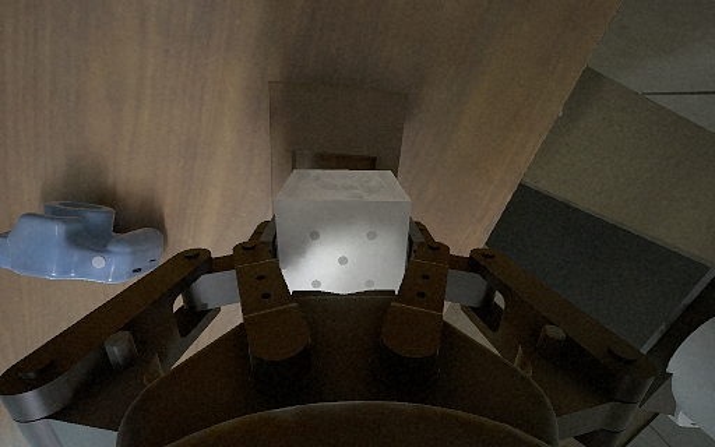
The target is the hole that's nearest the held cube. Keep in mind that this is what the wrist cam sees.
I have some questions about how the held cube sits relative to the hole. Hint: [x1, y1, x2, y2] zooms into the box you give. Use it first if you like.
[250, 110, 440, 300]
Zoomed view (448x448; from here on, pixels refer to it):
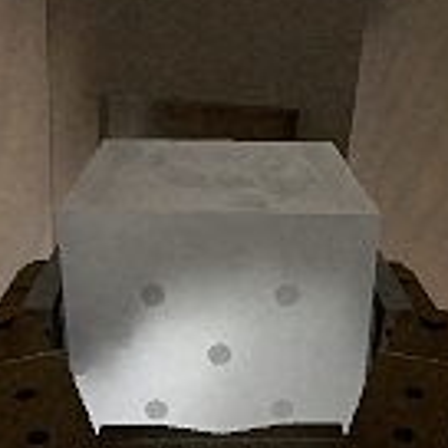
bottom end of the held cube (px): (218, 247)
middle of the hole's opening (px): (200, 203)
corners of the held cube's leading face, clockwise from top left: (102, 138), (332, 141), (319, 343), (114, 343)
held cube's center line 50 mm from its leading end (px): (219, 348)
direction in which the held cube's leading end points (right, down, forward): [-0.05, -0.39, 0.92]
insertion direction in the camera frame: [-0.06, -0.37, 0.93]
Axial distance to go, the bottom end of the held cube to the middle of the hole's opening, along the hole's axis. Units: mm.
Can't tell exactly from this far: about 12 to 33 mm. A closer look would help.
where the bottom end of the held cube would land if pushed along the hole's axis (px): (216, 219)
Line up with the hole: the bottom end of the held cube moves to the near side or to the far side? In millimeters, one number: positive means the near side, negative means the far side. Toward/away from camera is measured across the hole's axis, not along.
4.6
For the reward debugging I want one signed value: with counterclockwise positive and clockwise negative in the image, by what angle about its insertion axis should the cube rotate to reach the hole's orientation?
-3°
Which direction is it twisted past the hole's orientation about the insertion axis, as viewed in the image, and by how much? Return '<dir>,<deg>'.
counterclockwise,3
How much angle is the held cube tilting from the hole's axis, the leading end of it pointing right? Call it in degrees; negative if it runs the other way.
1
